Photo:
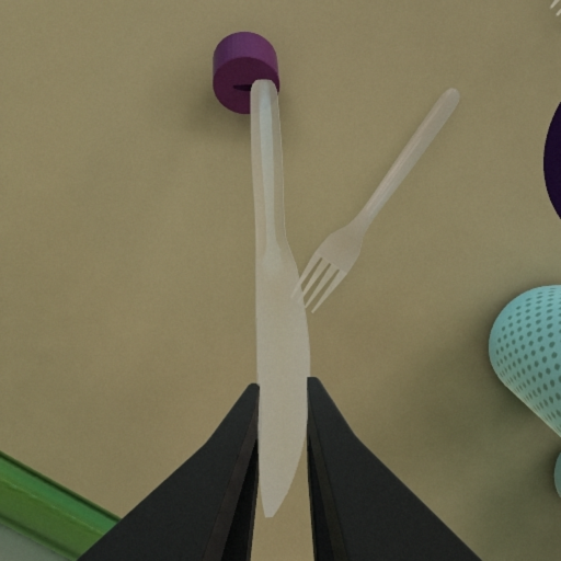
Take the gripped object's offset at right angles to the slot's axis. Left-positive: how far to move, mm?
7.8 mm

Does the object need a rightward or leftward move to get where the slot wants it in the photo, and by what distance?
Leftward, 7.8 mm

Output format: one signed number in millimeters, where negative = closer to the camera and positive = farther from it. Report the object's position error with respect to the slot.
-6.2

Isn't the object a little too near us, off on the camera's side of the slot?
Yes

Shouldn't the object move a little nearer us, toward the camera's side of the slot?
No

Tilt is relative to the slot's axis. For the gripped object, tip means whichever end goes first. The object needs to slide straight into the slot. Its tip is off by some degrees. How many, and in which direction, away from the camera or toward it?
4.3 degrees, away from the camera.

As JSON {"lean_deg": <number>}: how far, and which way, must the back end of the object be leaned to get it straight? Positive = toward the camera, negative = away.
{"lean_deg": -4.3}

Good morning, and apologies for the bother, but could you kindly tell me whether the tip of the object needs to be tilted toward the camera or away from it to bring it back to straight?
Toward
